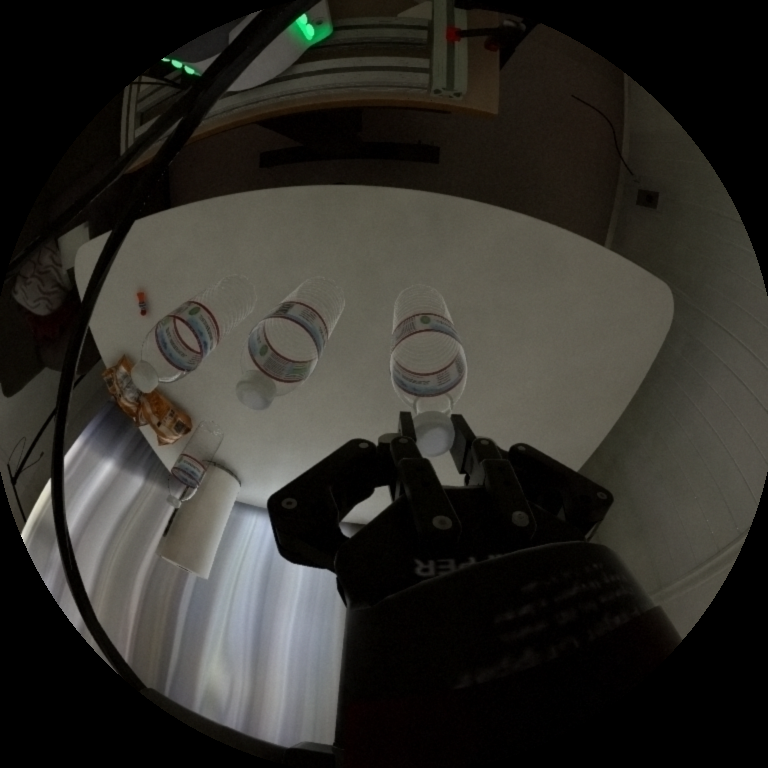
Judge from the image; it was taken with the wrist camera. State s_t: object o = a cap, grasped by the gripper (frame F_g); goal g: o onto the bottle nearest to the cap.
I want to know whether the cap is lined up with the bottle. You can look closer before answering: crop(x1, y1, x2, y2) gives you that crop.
crop(390, 360, 490, 460)
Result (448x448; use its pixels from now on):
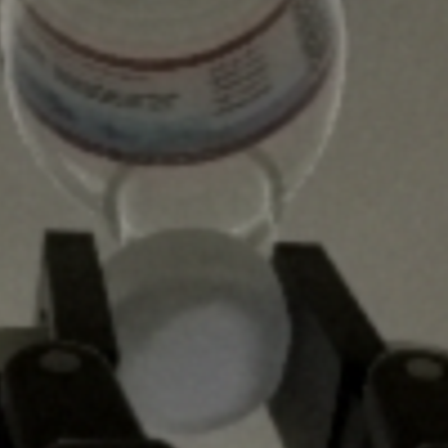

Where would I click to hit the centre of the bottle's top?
(200, 251)

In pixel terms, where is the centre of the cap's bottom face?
(180, 312)

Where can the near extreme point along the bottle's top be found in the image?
(194, 193)

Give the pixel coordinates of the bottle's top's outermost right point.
(277, 241)

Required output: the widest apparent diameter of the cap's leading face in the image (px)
204 px

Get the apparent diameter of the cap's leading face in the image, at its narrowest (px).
164 px

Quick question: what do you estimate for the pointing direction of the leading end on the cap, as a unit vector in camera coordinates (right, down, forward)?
[0.03, -0.43, 0.90]

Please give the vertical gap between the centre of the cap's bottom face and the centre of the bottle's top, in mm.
11 mm

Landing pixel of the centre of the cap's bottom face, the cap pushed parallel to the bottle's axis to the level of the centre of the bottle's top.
(175, 258)

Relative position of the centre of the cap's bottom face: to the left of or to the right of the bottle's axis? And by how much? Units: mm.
Left, 4 mm

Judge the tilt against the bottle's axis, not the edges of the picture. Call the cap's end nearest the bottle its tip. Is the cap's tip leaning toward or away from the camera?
It's leaning away from the camera.

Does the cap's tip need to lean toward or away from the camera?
It needs to lean toward the camera.
